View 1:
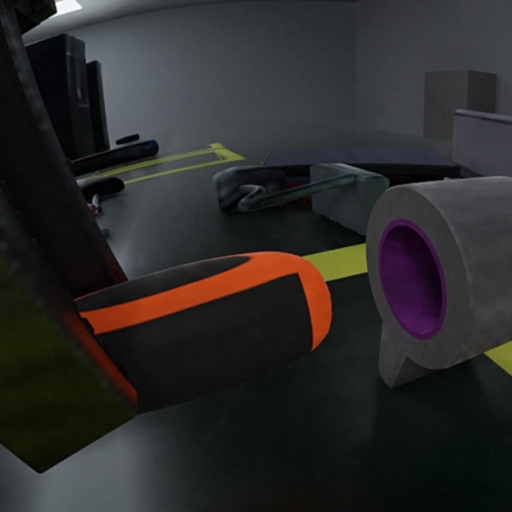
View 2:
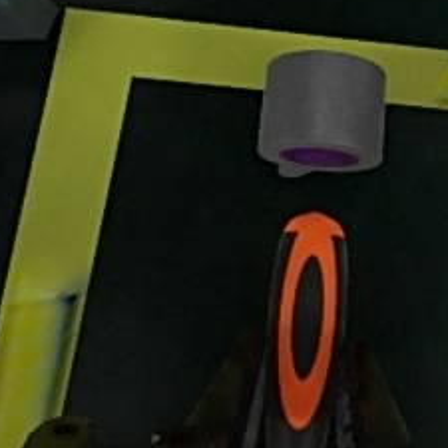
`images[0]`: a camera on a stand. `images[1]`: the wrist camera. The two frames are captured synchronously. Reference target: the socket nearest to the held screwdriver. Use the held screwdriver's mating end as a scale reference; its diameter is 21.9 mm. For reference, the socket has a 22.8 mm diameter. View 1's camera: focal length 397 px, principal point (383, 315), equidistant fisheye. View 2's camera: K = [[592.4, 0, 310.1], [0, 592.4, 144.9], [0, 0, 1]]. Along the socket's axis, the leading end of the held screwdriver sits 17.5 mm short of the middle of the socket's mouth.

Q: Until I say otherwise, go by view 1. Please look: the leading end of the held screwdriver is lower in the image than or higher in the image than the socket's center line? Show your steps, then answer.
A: Leading end at (329, 293), socket at (408, 280)
Gap along the axis ≈ 17.5 mm
Pushed straight in, it lands at (409, 273)
Its miss has a component of 6.2 px toward the top of the picture
Scale that way ≈ 4.9 px/mm
Offset = 6.2 / 4.9 = 1.3 mm
Final answer: Higher

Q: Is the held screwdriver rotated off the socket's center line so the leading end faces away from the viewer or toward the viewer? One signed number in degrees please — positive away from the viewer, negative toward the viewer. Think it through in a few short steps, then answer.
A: Leading end at (329, 293)
30 mm back along its center line: (169, 337)
If it were straight, that would be at (169, 337)
The difference has a component of 0.1 px away from the viewer
At about 0.56 px/mm, that's 0.1 / 0.56 = 0.2 mm
Its tail end leans asin(0.2 / 30) = 0° that way
Final answer: 0
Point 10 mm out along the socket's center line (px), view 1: (365, 291)
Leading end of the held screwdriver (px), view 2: (316, 212)
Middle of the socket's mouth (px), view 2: (319, 157)
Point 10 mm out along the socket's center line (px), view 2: (316, 189)
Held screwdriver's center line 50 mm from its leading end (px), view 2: (300, 388)
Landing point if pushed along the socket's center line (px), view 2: (320, 156)

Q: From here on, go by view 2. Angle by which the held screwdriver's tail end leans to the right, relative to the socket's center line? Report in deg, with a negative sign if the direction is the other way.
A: 0
